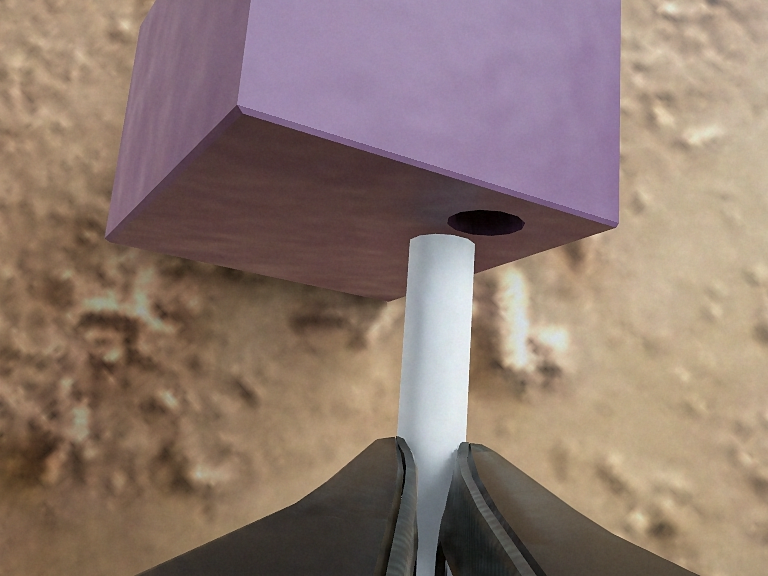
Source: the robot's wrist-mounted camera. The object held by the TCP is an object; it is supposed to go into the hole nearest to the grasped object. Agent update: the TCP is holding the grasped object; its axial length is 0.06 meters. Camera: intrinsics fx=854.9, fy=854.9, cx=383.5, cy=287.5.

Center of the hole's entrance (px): (485, 223)
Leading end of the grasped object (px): (441, 244)
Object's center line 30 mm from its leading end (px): (427, 500)
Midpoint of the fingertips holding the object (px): (422, 493)
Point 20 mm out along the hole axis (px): (477, 388)
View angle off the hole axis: 71 deg
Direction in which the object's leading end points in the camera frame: [0.07, -0.97, 0.25]
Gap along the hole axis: 3 mm
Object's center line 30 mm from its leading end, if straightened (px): (425, 500)
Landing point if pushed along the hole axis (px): (443, 222)
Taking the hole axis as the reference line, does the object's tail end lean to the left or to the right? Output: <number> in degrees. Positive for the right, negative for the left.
0
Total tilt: 0 deg
